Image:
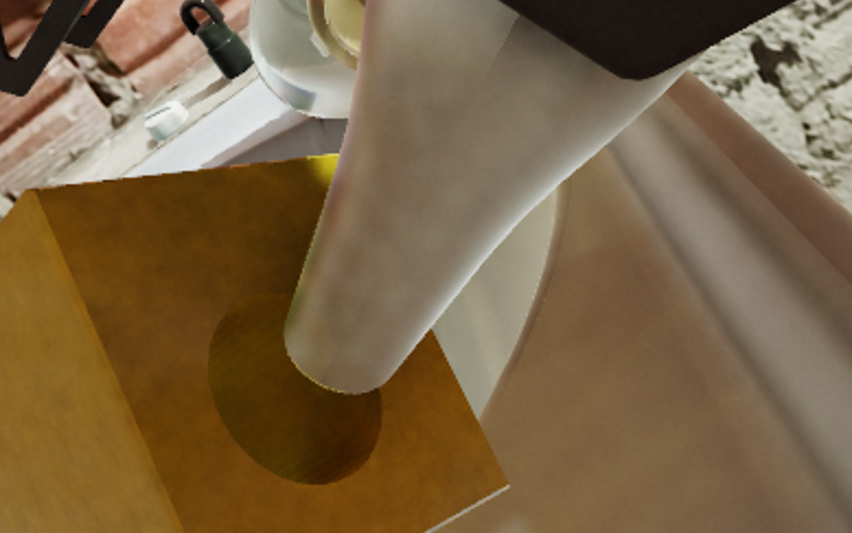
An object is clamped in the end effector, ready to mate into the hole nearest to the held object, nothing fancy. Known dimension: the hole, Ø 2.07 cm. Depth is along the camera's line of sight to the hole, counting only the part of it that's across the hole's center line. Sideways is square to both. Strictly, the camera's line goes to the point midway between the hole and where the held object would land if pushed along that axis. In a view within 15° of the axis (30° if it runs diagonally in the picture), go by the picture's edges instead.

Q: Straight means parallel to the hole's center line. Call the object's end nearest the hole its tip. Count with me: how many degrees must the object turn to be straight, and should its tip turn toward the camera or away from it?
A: 2.9 degrees, toward the camera.
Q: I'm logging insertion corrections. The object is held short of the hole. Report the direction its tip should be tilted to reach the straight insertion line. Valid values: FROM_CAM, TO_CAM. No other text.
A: TO_CAM
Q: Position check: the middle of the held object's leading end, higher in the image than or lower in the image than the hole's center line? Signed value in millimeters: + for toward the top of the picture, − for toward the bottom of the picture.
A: 0.9
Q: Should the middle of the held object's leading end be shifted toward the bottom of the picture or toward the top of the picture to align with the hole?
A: down
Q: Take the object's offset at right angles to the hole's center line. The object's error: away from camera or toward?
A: Away from the camera.
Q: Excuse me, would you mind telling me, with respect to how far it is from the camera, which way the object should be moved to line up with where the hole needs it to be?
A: Nearer the camera
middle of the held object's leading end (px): (339, 347)
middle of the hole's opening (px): (300, 385)
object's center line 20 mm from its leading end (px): (415, 206)
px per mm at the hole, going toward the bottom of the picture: 9.9
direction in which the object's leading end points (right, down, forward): [-0.40, 0.65, 0.64]
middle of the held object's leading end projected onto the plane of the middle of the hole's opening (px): (313, 365)
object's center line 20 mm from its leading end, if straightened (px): (469, 257)
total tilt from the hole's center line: 18.7°
